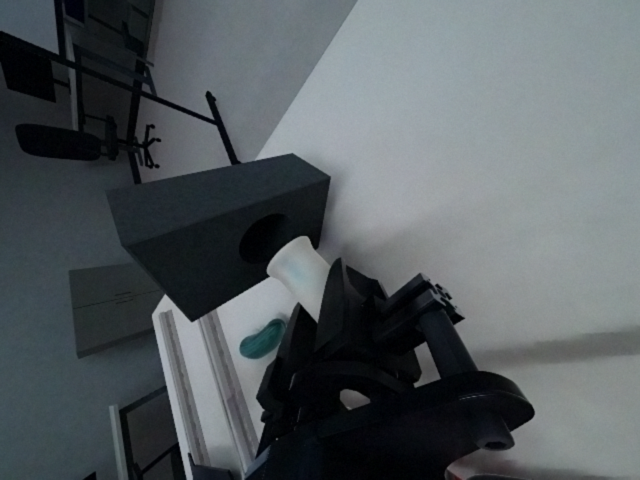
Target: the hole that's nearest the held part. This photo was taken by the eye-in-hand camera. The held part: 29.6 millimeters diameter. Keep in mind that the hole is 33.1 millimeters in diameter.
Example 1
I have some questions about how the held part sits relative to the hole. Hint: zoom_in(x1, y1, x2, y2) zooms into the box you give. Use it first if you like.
zoom_in(210, 170, 350, 310)
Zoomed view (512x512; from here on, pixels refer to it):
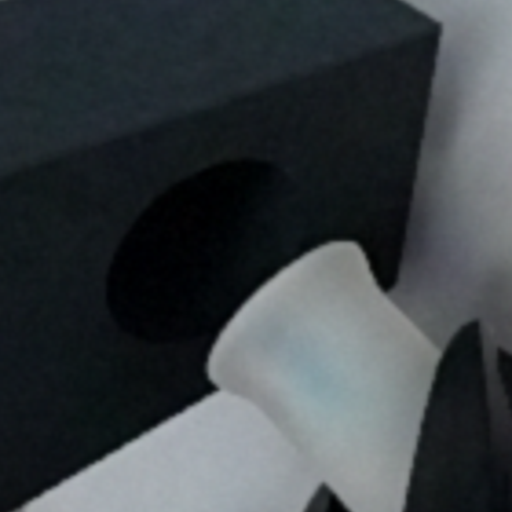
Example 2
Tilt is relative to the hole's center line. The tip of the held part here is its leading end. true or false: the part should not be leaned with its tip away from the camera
false
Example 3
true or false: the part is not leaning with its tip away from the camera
true
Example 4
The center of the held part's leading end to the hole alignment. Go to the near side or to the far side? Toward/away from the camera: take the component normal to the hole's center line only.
Near side
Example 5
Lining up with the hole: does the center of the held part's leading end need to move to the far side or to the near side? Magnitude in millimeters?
9 mm to the near side
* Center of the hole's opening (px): (216, 256)
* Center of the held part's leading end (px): (285, 310)
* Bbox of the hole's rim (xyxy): [106, 159, 307, 343]
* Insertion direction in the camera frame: [-0.67, -0.58, 0.46]
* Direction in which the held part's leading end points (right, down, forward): [-0.69, -0.68, 0.25]
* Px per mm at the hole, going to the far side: 4.3
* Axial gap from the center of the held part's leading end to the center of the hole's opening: 9 mm
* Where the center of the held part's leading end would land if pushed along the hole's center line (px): (250, 273)
